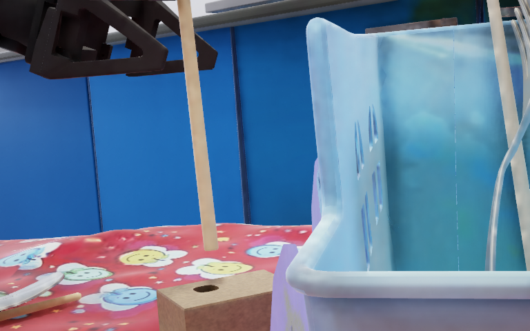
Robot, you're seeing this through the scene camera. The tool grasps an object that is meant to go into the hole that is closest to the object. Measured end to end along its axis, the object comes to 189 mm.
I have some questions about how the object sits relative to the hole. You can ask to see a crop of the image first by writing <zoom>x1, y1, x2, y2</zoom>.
<zoom>90, 151, 270, 331</zoom>
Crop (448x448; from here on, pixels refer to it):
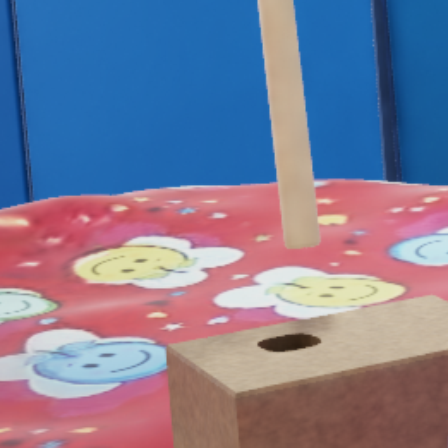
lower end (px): (303, 247)
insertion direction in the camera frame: [0.07, 0.99, 0.10]
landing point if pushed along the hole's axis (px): (309, 328)
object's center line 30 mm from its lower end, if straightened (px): (286, 31)
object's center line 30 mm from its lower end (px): (279, 33)
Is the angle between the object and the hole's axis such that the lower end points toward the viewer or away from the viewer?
toward
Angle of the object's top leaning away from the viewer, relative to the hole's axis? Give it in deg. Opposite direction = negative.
13
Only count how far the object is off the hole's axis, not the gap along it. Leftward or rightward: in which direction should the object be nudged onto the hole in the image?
Leftward
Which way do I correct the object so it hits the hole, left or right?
left
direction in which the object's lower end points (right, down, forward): [0.12, 0.99, -0.11]
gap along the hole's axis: 11 mm
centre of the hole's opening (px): (289, 342)
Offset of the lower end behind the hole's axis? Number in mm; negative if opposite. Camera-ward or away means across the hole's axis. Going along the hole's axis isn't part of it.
6
